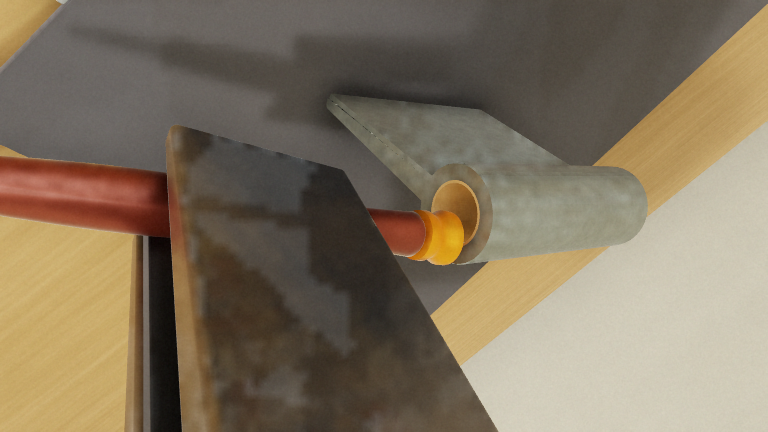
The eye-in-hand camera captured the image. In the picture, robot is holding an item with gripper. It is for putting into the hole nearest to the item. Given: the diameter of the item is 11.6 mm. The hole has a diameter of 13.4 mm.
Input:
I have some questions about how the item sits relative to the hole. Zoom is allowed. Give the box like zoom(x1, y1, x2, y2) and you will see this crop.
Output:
zoom(370, 140, 540, 310)
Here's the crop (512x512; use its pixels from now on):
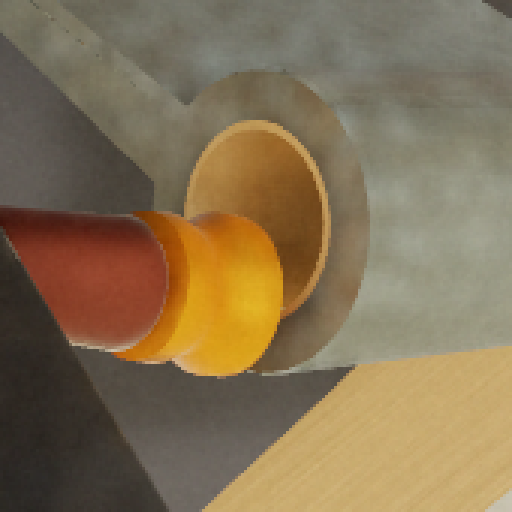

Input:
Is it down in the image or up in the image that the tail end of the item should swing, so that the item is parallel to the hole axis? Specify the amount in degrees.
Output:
down, 8°

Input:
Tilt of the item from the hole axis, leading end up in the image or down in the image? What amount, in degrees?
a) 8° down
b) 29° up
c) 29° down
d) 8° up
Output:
a

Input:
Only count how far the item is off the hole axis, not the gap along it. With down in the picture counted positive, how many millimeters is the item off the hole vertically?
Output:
5.2 mm

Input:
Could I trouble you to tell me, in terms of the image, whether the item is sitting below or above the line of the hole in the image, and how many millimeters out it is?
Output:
Below, 5.2 mm
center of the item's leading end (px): [230, 296]
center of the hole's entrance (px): [254, 222]
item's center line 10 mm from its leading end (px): [124, 283]
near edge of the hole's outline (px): [323, 216]
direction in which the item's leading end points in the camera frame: [0.79, 0.11, 0.60]
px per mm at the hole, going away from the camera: 10.0
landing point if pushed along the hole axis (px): [253, 294]
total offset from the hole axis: 5.2 mm
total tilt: 8°
